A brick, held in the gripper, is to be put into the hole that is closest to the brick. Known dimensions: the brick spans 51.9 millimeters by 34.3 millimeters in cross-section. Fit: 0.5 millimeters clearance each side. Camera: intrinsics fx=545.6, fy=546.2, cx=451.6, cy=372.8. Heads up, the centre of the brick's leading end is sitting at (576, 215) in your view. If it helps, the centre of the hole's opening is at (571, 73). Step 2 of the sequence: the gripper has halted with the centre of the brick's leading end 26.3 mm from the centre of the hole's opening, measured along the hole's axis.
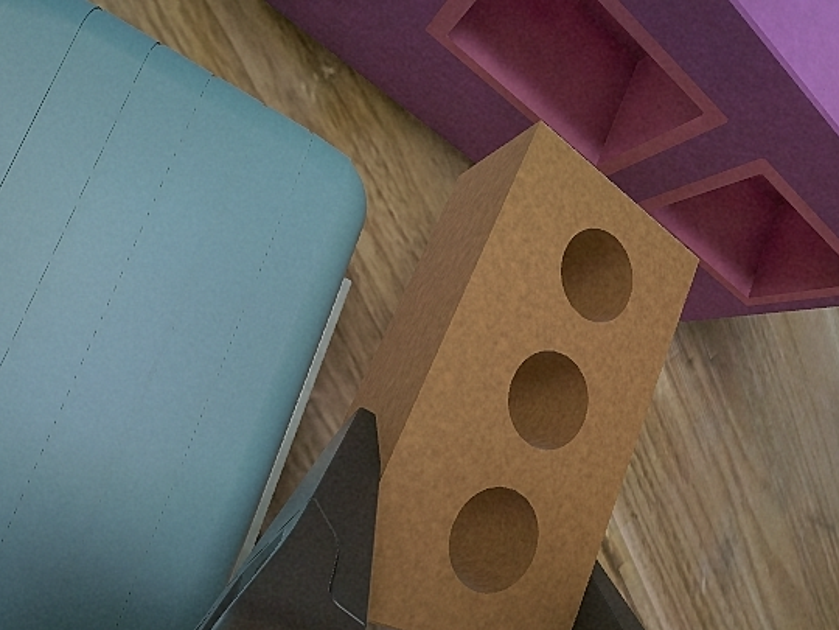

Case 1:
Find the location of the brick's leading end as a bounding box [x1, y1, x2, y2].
[459, 118, 701, 281]

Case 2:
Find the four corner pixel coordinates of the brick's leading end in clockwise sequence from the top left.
(459, 175), (542, 118), (701, 259), (599, 281)

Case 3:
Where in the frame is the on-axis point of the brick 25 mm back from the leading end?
(540, 305)

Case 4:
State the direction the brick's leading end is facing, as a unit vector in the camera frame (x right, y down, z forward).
[0.39, -0.90, 0.21]

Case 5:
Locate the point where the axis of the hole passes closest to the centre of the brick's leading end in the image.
(530, 166)

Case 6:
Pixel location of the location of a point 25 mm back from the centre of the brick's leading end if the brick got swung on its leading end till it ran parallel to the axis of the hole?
(540, 305)

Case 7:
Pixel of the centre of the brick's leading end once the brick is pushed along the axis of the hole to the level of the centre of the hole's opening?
(611, 128)

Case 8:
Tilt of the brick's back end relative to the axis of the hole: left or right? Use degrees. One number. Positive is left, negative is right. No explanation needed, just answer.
0

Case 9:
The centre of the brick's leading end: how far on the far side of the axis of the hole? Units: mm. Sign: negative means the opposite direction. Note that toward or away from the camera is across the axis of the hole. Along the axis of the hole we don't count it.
12

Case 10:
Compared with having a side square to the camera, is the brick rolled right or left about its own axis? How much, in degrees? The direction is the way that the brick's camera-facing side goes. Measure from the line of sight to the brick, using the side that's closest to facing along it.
31° right

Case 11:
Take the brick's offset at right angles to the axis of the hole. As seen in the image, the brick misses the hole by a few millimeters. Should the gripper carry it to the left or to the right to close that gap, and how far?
To the left, 14 mm

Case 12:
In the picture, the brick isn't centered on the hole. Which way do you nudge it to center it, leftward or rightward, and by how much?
Leftward, 14 mm
